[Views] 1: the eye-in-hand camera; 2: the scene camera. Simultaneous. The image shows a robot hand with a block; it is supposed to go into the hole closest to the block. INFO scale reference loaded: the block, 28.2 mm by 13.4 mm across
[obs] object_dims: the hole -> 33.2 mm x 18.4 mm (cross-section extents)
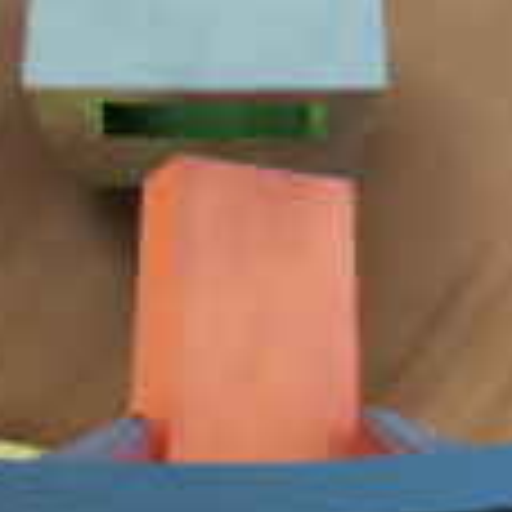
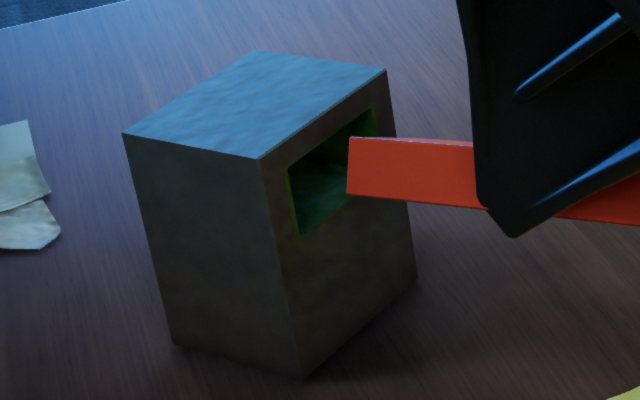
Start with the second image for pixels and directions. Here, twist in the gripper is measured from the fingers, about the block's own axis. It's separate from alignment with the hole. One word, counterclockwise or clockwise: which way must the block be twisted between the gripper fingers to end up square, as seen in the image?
counterclockwise
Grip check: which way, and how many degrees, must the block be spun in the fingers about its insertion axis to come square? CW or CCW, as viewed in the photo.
CCW 27.8°
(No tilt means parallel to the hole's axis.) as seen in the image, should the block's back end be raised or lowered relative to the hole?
it should be lowered.
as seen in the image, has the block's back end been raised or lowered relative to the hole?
it's been raised.
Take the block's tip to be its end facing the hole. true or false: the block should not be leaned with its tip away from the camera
true
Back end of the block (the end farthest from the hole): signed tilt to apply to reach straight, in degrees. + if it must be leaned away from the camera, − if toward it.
3.4°
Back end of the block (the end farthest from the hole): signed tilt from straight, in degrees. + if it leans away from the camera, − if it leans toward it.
-3.4°
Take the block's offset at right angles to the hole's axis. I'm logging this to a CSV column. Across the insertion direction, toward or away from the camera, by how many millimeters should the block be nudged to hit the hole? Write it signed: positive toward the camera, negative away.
5.4
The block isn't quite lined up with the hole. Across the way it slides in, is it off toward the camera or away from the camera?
away
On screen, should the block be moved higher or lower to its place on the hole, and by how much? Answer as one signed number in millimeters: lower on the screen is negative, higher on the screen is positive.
-3.5 mm
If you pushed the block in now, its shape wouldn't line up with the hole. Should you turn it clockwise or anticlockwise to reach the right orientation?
Turn it anticlockwise.
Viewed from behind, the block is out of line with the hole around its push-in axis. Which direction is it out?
Clockwise
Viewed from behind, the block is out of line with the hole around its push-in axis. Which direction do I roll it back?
Counterclockwise
